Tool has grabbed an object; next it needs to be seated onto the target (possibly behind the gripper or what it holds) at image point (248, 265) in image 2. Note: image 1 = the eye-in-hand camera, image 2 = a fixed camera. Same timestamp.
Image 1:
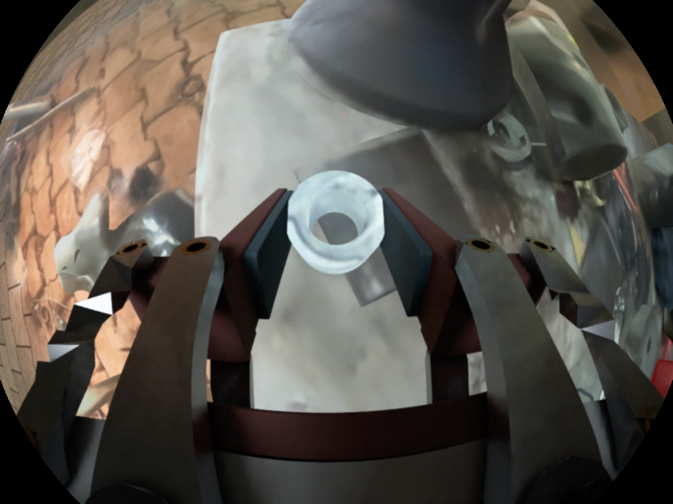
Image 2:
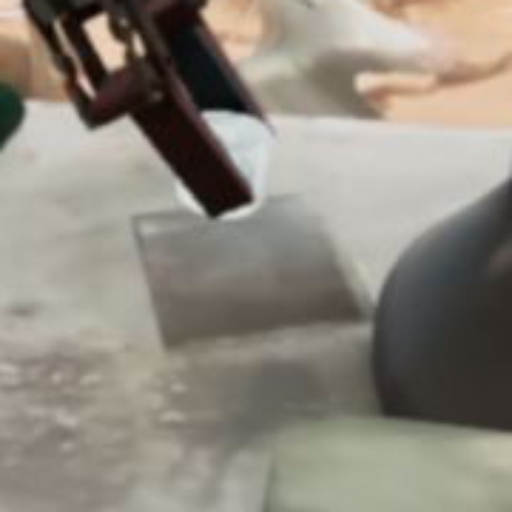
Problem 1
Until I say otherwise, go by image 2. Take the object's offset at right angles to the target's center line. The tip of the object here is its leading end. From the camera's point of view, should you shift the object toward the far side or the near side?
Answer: The near side

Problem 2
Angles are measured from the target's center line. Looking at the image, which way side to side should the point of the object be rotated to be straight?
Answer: Right

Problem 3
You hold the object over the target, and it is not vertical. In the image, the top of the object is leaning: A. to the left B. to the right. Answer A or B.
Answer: B

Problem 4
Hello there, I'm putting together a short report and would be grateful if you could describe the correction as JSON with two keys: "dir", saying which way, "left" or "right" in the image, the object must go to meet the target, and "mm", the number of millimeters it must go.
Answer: {"dir": "right", "mm": 11.9}
